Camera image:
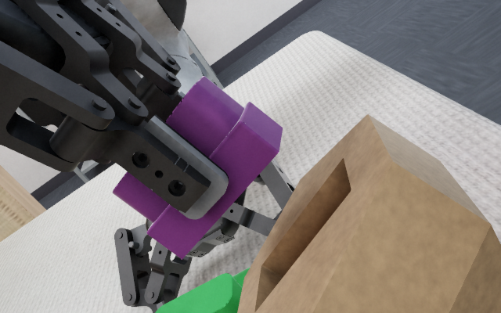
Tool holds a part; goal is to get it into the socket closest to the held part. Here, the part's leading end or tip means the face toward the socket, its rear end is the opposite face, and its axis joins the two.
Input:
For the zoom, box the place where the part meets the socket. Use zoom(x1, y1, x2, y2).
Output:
zoom(150, 33, 430, 313)
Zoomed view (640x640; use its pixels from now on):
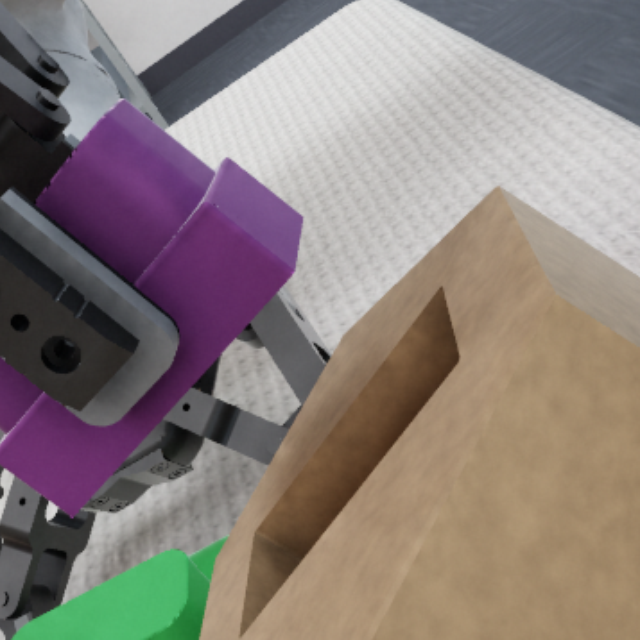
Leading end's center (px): [189, 365]
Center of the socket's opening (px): [342, 458]
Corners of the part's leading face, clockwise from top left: [304, 215], [294, 272], [70, 520], [108, 436]
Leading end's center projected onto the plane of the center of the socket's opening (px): [343, 458]
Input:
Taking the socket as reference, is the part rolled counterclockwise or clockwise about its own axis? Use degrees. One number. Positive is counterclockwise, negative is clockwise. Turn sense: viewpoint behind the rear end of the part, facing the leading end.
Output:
-1
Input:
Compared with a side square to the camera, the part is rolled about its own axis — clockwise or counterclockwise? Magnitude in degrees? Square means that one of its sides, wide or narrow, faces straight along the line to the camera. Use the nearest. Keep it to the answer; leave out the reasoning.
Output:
Clockwise, 25°
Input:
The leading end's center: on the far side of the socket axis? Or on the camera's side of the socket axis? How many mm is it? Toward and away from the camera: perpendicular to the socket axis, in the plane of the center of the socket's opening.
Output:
0 mm
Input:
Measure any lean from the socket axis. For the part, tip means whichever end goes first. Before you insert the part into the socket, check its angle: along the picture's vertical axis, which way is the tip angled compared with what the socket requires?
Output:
Down
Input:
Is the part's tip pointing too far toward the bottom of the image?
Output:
Yes
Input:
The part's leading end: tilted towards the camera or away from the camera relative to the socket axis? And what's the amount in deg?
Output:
Away, 3°
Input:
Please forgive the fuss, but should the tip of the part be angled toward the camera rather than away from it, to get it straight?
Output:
Yes
